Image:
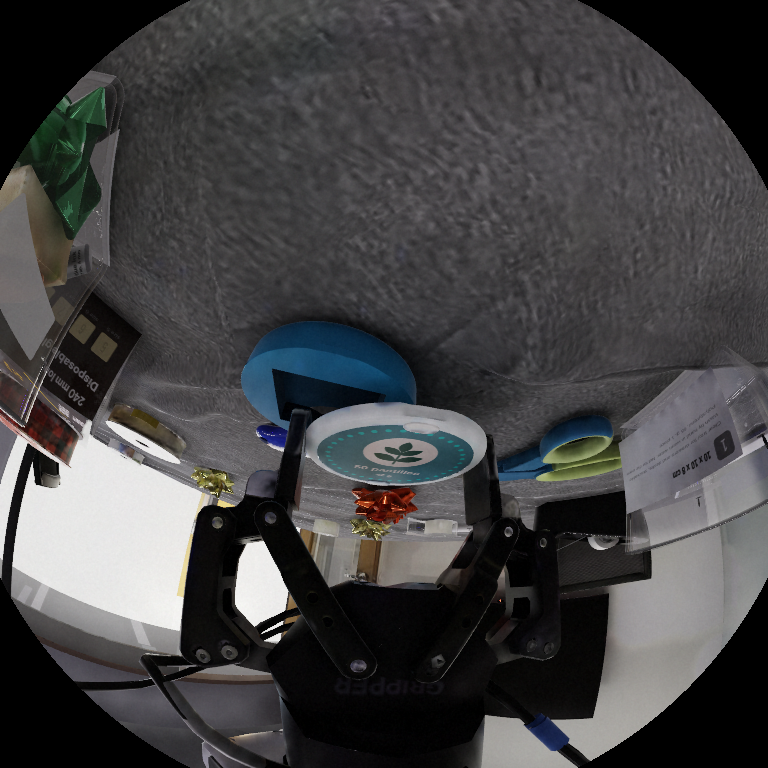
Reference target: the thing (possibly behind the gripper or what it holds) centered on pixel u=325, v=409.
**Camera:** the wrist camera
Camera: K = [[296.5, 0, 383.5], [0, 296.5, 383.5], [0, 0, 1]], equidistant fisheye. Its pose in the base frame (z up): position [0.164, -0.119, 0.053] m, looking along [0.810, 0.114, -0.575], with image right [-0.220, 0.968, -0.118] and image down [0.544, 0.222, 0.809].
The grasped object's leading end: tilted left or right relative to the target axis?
left
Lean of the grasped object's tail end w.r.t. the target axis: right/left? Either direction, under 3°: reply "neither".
right
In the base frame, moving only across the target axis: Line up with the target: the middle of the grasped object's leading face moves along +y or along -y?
-y
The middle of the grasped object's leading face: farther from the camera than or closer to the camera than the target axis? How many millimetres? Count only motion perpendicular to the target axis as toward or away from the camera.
farther, 5.3 mm
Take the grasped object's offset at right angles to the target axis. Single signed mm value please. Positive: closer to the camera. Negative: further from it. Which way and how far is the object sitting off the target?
-5.3
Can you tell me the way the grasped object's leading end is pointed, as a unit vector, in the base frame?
[0.03, -0.07, -1.00]
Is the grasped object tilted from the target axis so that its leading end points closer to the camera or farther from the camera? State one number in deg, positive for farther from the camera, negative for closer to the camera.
1
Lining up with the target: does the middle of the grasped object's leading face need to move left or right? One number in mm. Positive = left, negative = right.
33.0
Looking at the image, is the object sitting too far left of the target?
No
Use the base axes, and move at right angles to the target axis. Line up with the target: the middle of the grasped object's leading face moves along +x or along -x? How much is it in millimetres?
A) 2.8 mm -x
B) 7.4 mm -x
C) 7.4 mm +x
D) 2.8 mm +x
A
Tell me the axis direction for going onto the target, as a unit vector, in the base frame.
[0.00, 0.00, -1.00]
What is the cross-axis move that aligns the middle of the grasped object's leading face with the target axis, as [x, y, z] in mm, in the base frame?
[-2.8, -33.3, 0.0]
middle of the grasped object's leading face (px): (395, 449)
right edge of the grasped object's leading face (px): (478, 455)
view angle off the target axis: 62°
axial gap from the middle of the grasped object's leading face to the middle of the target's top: 10.8 mm
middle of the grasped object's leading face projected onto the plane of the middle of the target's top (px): (397, 427)
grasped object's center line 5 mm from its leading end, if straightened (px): (394, 460)
